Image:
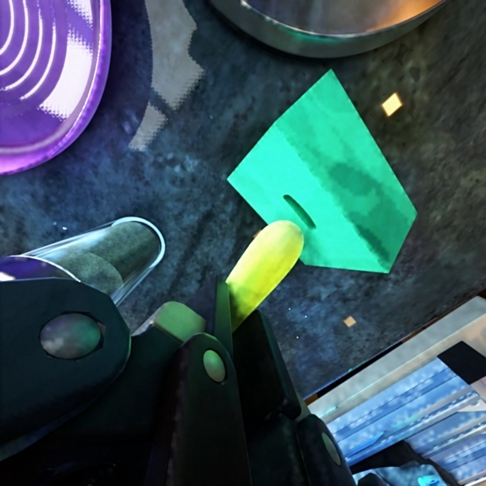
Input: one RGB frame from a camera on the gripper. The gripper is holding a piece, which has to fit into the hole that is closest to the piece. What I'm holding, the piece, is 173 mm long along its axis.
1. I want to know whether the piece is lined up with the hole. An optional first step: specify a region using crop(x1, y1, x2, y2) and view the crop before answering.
crop(210, 150, 370, 310)
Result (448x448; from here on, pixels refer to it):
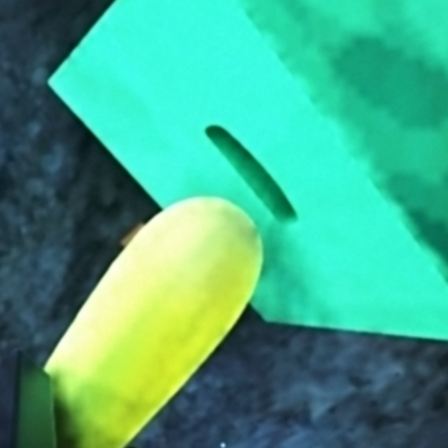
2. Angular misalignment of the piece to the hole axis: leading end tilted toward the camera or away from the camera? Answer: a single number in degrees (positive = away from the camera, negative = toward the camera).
-9
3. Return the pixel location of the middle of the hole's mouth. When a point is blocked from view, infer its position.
(255, 175)
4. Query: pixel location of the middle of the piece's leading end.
(239, 212)
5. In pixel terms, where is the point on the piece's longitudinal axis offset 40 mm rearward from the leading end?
(90, 416)
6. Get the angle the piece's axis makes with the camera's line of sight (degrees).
67 degrees
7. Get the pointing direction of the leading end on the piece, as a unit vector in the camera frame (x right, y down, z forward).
[0.61, -0.78, 0.15]
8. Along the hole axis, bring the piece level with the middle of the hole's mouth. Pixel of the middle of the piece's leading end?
(263, 181)
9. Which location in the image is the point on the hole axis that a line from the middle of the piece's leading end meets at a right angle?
(231, 207)
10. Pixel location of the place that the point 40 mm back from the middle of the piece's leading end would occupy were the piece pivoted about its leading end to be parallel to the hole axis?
(87, 415)
